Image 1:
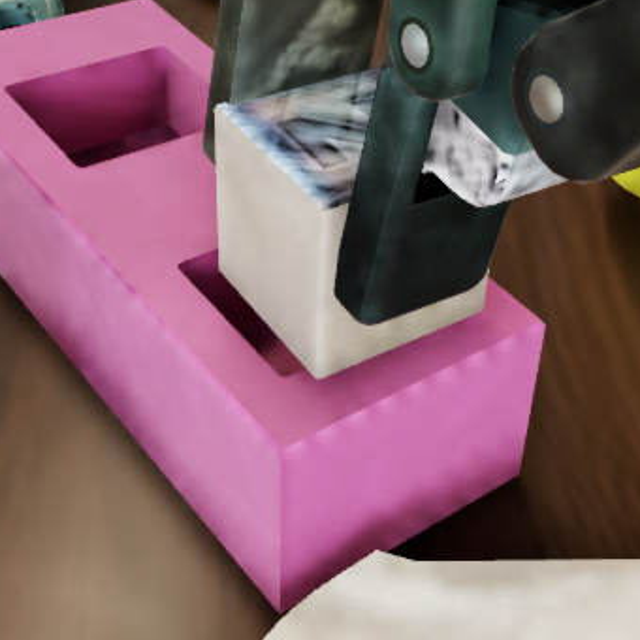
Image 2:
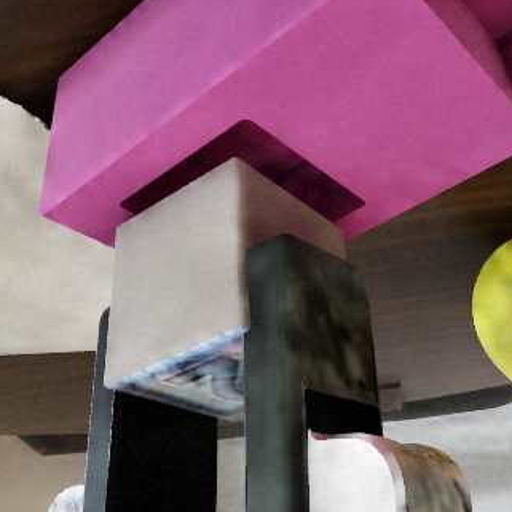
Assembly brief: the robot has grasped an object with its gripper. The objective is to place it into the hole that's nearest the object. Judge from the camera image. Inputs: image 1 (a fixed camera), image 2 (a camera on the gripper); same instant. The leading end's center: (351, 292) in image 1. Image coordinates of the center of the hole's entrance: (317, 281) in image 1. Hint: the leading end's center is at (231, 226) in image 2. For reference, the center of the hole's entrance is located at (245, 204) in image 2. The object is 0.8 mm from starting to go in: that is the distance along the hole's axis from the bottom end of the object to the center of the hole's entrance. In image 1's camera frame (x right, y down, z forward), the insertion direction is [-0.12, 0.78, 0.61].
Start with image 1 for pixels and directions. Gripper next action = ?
Roll the object 2.1° anticlockwise, as seen from its tail end. Shift the object 4.9 mm to the left and 3.0 mm away from the viewer. Then slide it straight in.
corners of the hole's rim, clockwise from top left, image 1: (172, 265), (346, 200), (460, 297), (282, 378)
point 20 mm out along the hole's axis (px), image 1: (320, 167)
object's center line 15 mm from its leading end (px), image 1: (357, 207)
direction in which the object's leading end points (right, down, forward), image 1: [-0.14, 0.78, 0.61]
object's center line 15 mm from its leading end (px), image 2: (236, 304)
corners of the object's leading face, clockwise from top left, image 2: (114, 226), (234, 151), (343, 227), (230, 283)
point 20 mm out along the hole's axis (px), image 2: (252, 311)
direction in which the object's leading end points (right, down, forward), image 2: [-0.08, -0.82, 0.56]
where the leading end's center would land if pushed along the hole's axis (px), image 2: (231, 223)
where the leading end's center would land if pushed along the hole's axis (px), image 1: (351, 296)
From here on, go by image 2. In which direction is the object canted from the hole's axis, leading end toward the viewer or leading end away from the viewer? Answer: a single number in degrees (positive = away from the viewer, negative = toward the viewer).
-0.7
